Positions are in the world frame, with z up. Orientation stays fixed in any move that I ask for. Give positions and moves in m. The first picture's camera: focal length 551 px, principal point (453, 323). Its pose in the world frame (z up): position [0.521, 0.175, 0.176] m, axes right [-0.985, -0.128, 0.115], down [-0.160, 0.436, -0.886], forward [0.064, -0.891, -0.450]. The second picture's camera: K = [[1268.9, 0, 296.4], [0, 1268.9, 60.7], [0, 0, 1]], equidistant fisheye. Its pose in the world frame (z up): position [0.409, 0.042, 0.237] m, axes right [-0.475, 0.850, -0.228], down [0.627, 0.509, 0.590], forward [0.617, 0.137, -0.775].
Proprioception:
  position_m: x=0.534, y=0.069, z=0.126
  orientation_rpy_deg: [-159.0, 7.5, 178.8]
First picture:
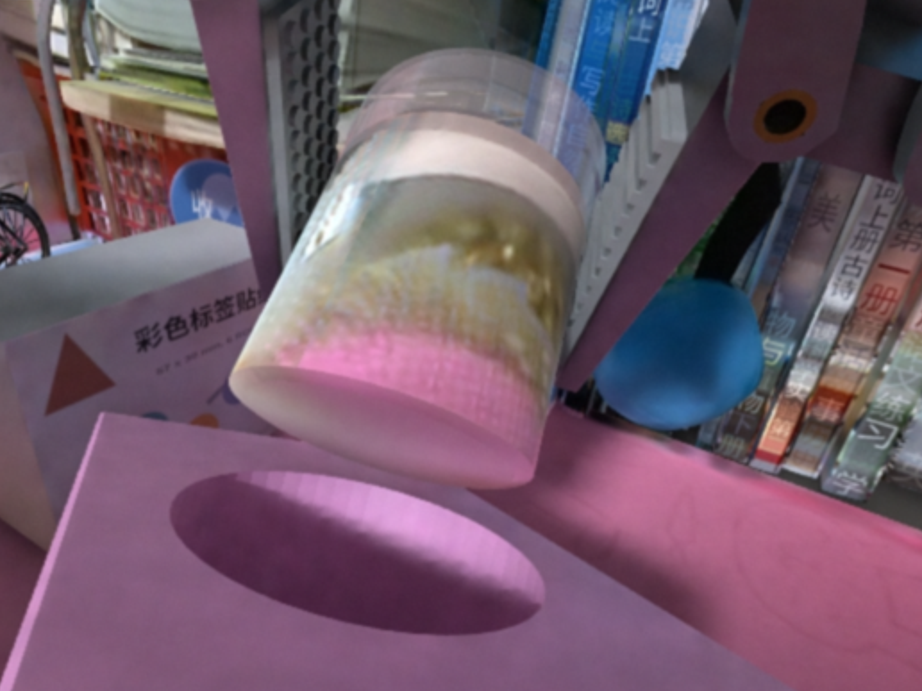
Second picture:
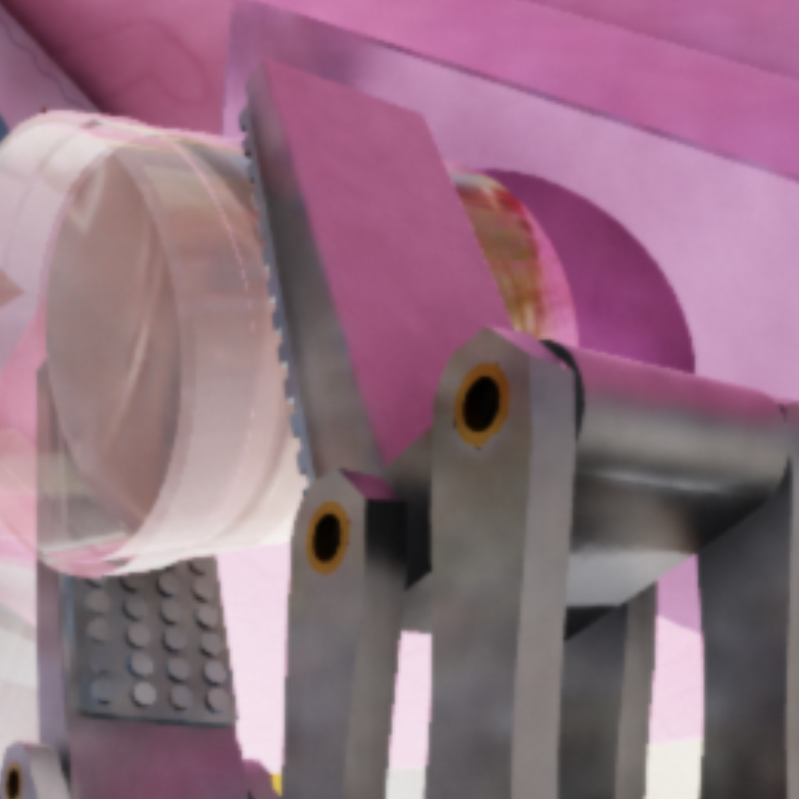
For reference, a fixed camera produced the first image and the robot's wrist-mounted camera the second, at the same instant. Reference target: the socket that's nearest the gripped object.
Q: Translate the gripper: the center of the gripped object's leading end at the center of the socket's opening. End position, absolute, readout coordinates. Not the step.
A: x=0.532, y=0.082, z=0.120
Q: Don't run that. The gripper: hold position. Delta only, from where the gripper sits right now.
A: x=0.000, y=0.000, z=0.000
